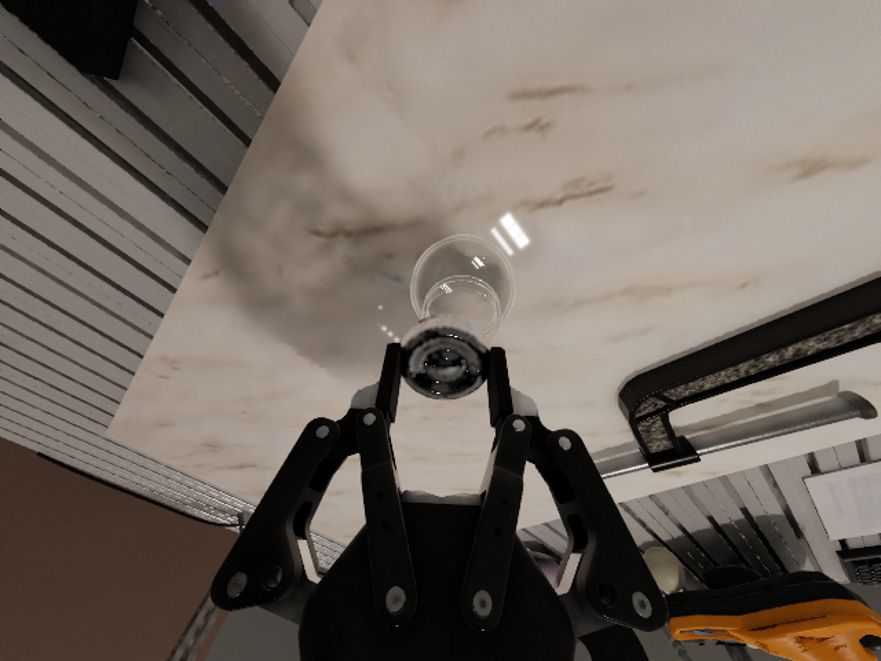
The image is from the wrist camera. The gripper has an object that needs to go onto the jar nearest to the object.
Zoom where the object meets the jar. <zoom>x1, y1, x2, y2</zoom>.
<zoom>370, 250, 540, 420</zoom>
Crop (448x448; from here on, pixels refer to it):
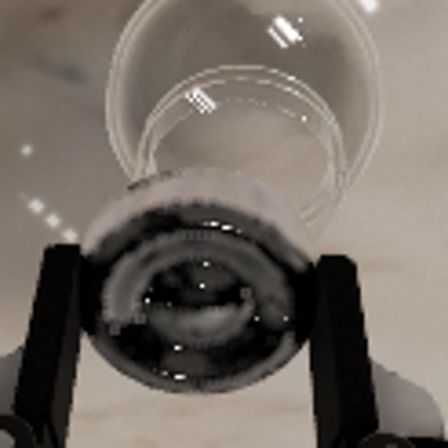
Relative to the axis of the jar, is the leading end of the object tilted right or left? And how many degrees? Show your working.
Leading end at [197, 270]
10 mm back along its center line: [197, 297]
If it were straight, that would be at [194, 299]
The difference has a component of 3.3 px right
At about 4.7 px/mm, that's 3.3 / 4.7 = 0.7 mm
Its rear end leans asin(0.7 / 10) = 4° that way, so its leading end points left
Final answer: Left, 4 degrees
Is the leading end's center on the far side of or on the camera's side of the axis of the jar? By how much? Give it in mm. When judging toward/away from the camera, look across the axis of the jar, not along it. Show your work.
Leading end at [197, 270], jar at [239, 190]
Gap along the axis ≈ 10.9 mm
Pushed straight on, it lands at [200, 242]
Its miss has a component of 55.1 px away from the camera
Scale that way ≈ 3.61 px/mm
Offset = 55.1 / 3.61 = 15.3 mm
Final answer: Far side, 15.3 mm
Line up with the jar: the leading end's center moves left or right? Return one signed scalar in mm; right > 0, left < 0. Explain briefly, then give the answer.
Leading end at [197, 270], jar at [239, 190]
Gap along the axis ≈ 10.9 mm
Pushed straight on, it lands at [200, 242]
Its miss has a component of 34.5 px left
Scale that way ≈ 4.32 px/mm
Offset = 34.5 / 4.32 = 8.0 mm
Final answer: 8.0
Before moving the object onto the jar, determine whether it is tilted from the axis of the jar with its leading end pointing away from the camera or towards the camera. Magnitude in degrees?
Away, 2 degrees
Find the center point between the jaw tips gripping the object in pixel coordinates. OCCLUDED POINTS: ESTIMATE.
[198, 262]
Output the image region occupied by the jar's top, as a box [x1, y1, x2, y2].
[135, 92, 346, 273]
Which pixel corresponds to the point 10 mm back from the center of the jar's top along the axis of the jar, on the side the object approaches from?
[238, 214]
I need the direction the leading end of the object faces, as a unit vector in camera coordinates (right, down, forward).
[0.01, -0.51, 0.86]
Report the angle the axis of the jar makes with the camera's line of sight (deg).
31 degrees
